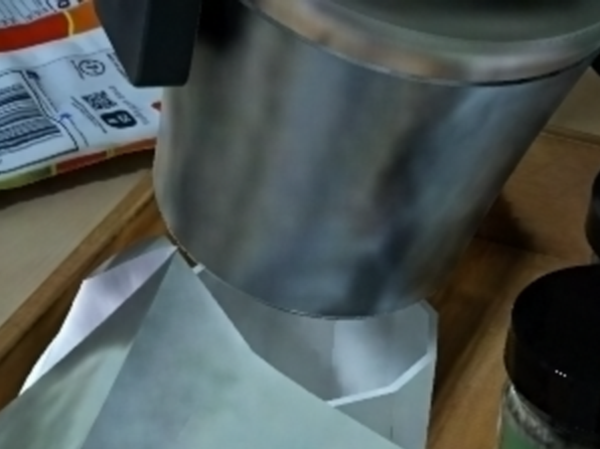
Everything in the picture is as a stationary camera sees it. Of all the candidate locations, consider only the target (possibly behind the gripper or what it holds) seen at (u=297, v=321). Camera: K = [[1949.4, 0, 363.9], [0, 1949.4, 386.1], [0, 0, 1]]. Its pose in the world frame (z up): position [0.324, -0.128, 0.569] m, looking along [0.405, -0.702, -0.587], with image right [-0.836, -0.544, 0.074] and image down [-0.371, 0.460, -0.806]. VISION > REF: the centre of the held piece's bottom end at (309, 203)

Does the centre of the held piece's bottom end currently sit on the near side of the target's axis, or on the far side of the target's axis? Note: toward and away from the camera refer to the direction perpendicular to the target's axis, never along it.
far side

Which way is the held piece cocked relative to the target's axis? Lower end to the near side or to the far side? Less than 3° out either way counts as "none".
far side

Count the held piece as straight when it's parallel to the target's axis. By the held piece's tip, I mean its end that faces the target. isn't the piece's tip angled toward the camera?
no

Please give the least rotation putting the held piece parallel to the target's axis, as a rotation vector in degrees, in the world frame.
[4, 16, 0]

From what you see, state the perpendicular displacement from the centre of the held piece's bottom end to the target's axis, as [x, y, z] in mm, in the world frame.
[-7.6, 13.0, 0.0]

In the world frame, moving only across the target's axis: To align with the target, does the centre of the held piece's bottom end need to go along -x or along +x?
-x

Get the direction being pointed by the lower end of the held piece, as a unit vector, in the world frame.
[0.27, -0.07, -0.96]

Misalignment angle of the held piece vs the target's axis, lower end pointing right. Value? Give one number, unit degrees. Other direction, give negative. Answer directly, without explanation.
-11

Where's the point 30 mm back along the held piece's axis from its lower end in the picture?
(360, 52)

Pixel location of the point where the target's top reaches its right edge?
(440, 331)

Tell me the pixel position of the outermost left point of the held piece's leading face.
(152, 169)

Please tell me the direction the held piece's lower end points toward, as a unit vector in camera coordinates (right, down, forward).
[-0.26, 0.64, 0.72]

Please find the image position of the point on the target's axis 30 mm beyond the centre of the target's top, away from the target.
(309, 145)

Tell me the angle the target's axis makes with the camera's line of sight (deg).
56°

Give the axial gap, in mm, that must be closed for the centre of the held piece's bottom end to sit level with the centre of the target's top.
11.6 mm

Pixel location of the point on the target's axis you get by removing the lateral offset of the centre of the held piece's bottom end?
(302, 255)

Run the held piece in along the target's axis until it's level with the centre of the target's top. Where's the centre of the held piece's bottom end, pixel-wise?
(305, 267)

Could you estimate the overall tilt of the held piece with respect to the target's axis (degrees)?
16°
